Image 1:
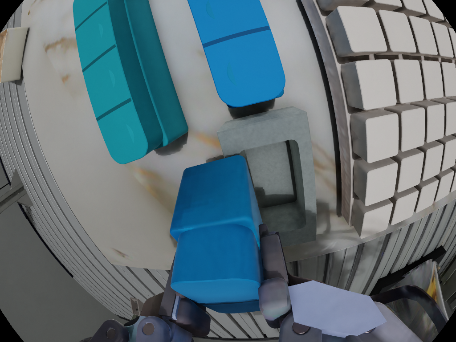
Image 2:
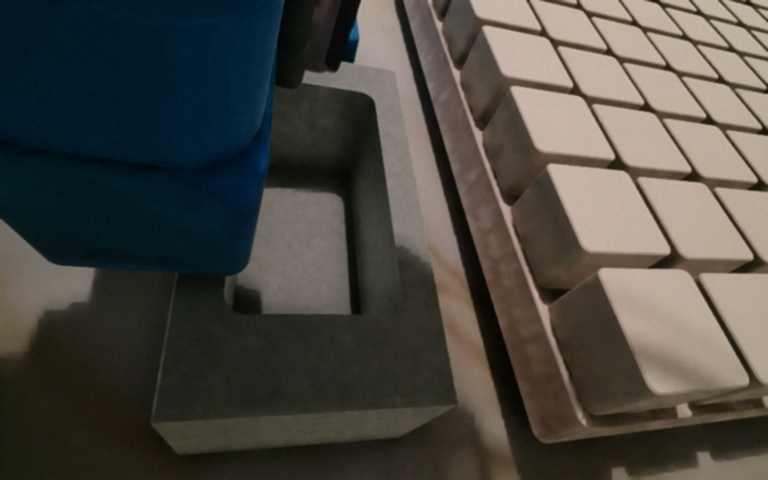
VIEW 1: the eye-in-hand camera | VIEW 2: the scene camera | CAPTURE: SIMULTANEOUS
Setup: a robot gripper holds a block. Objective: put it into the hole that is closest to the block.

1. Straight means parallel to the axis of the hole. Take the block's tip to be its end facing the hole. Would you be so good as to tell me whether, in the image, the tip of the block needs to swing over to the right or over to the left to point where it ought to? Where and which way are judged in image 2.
It needs to swing 3.6° over to the right.
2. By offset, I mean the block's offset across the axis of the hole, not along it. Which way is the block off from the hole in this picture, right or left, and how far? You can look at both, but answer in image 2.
Left, 28.4 mm
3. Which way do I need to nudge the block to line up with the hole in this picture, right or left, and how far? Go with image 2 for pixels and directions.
Right, 28.4 mm
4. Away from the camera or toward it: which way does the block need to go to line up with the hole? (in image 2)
toward
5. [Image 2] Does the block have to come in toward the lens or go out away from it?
in
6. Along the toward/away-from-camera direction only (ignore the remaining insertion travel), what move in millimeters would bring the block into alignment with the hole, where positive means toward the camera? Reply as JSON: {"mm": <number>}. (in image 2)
{"mm": 6.2}
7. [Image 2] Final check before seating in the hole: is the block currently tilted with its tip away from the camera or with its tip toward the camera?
It is tilted with its tip 13.7° away from the camera.
